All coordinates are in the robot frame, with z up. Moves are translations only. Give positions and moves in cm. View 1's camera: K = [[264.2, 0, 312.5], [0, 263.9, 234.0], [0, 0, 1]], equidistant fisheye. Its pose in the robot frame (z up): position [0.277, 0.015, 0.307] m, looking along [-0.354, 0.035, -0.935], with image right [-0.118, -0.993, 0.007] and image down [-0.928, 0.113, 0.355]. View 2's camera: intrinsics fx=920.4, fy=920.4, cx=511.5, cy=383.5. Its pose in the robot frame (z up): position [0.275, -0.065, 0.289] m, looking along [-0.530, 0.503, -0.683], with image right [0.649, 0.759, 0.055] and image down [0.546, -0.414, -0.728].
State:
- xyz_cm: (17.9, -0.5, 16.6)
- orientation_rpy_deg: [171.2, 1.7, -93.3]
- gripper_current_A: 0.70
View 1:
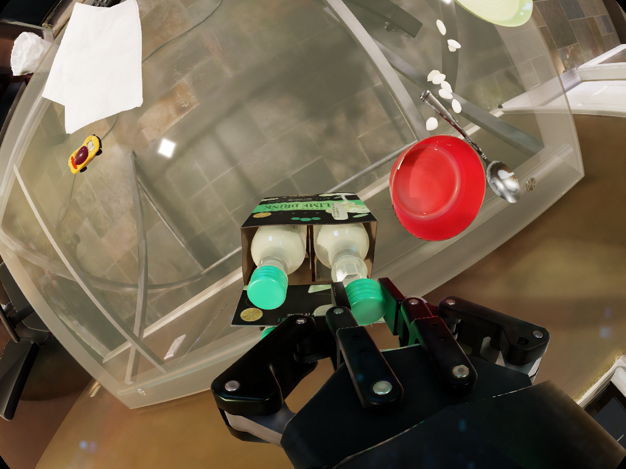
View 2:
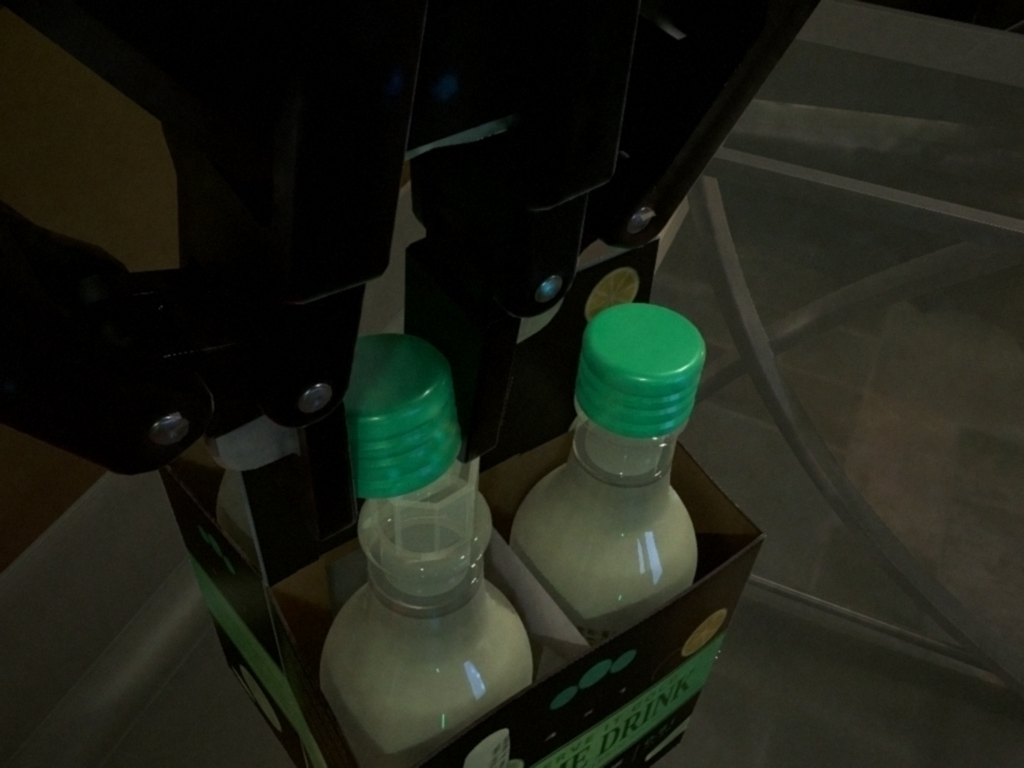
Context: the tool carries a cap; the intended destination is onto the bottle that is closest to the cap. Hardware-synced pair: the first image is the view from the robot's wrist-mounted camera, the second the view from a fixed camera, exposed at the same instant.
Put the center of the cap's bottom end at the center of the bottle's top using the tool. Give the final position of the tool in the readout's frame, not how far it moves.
(18.3, 0.0, 16.2)

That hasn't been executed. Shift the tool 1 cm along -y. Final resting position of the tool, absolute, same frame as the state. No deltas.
(17.9, -1.5, 16.6)
